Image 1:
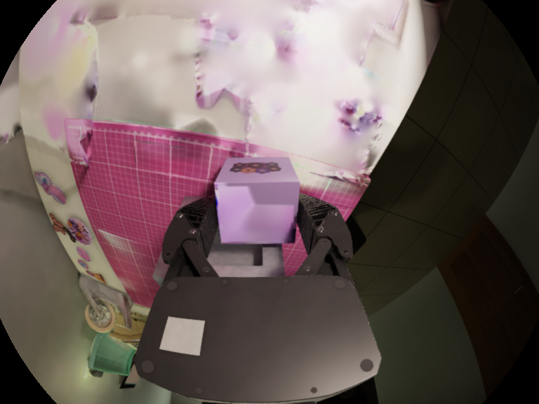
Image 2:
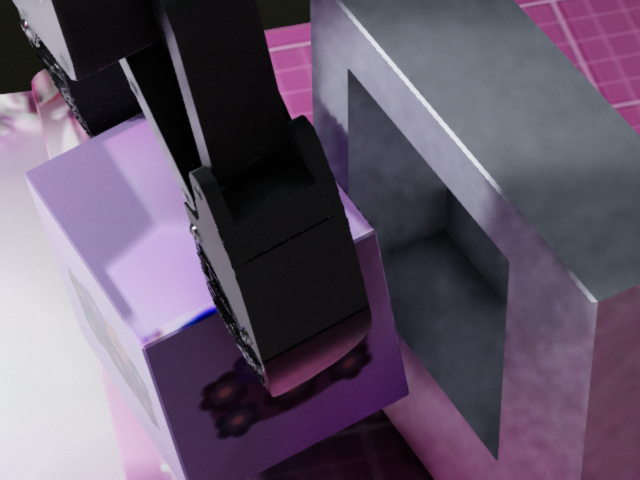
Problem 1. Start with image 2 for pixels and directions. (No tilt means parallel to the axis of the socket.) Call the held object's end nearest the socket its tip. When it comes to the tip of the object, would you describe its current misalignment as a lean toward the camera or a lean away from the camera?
Toward
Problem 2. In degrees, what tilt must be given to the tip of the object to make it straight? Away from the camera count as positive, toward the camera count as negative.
+6°
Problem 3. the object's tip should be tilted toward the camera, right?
no
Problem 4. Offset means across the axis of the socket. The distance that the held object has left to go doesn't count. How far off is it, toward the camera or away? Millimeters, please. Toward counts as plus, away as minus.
-29.4 mm
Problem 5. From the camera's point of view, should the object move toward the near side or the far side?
Toward the near side.
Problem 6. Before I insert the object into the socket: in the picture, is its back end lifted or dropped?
Dropped
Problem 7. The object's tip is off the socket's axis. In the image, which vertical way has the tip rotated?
Up
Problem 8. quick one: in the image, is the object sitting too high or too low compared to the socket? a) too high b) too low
a
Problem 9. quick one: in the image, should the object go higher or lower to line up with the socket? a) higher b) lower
b
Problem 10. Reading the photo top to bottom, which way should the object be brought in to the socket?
Toward the bottom
